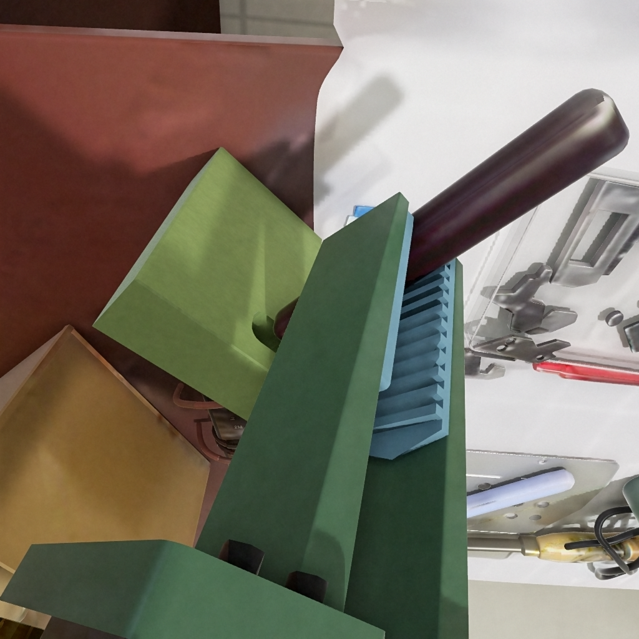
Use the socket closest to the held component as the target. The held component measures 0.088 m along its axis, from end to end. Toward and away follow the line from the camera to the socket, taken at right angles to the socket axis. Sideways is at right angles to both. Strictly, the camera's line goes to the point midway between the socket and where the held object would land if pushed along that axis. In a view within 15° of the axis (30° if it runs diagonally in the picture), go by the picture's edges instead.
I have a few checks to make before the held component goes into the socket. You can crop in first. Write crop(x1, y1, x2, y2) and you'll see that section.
crop(220, 270, 330, 380)
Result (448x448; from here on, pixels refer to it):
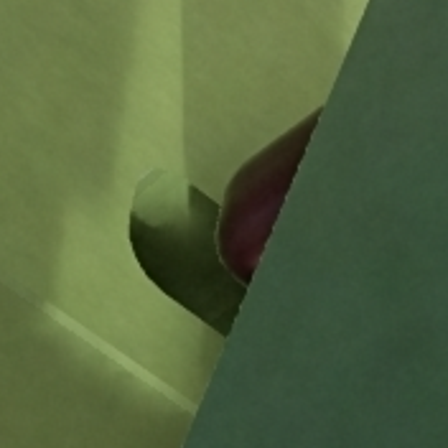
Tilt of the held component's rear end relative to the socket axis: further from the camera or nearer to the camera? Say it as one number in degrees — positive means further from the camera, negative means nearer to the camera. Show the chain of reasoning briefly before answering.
Leading end at (266, 271)
10 mm back along its center line: (371, 199)
If it were straight, that would be at (369, 193)
The difference has a component of 1.7 px nearer to the camera
At about 7.24 px/mm, that's 1.7 / 7.24 = 0.2 mm
Its rear end leans asin(0.2 / 10) = 1° that way, so its leading end points further from the camera
Final answer: -1
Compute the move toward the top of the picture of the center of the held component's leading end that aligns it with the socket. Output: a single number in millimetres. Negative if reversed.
+2.7
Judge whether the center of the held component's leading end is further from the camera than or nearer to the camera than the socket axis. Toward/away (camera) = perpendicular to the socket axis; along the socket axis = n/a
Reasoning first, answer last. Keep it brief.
Leading end at (266, 271), socket at (213, 262)
Gap along the axis ≈ 0.6 mm
Pushed straight in, it lands at (260, 276)
Its miss has a component of 28.6 px further from the camera
Scale that way ≈ 8.13 px/mm
Offset = 28.6 / 8.13 = 3.5 mm
Final answer: further
